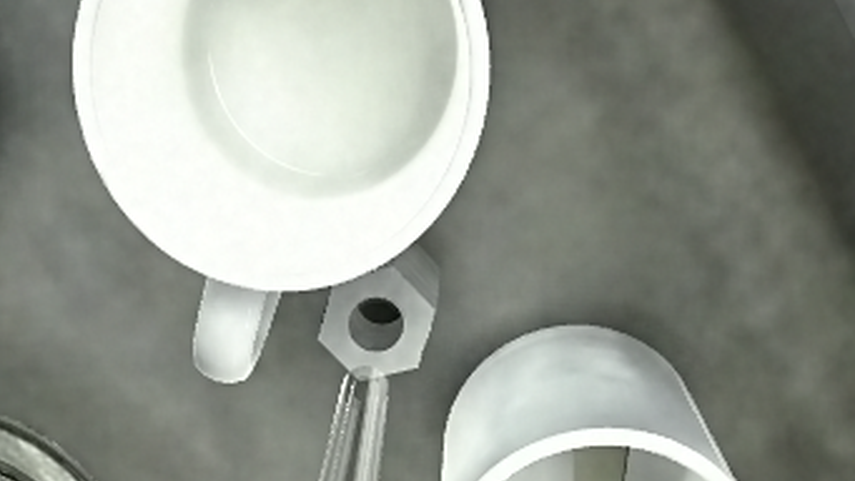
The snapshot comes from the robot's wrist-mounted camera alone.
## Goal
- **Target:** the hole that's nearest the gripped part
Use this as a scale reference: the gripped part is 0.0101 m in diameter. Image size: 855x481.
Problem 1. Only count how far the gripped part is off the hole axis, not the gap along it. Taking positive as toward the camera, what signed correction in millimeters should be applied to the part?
+8 mm

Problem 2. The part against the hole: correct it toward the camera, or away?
toward the camera

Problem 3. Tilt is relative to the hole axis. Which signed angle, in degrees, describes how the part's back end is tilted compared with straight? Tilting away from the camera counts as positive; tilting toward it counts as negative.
-3°

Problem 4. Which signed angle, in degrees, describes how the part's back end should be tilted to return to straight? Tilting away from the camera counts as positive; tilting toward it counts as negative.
+3°
